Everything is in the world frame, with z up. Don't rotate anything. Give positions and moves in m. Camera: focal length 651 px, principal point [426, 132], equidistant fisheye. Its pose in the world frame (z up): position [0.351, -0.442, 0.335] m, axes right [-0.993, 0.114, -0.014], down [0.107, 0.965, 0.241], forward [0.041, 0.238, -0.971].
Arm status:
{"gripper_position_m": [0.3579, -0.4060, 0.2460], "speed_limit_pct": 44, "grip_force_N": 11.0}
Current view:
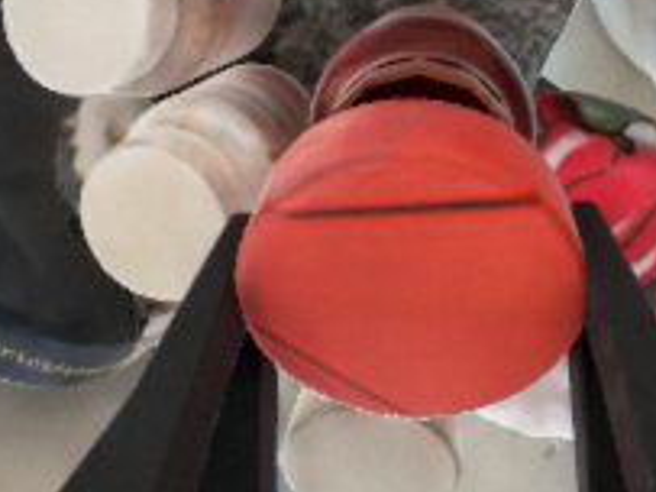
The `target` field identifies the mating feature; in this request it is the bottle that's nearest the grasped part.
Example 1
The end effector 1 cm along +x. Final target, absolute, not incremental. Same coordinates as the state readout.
[0.3679, -0.4060, 0.2460]
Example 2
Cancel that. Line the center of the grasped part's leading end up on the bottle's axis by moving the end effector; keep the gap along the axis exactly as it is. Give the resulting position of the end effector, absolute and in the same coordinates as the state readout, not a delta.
[0.3582, -0.4065, 0.2460]
